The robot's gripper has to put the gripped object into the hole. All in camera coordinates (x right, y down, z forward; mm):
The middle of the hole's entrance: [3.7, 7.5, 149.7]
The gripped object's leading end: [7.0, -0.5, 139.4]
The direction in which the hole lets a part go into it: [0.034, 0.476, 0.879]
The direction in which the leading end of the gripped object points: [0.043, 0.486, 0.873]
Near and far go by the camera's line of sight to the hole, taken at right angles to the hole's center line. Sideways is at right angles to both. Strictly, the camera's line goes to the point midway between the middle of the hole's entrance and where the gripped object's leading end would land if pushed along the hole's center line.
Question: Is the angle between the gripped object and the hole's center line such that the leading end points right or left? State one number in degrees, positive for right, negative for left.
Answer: +0.6

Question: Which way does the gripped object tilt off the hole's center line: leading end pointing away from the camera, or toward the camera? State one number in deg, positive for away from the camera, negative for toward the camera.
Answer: -0.6

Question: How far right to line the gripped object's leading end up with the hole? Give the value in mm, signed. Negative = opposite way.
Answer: -3.7

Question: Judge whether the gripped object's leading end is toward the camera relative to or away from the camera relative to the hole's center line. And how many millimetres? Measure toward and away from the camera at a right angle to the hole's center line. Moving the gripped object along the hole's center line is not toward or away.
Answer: away, 2.2 mm
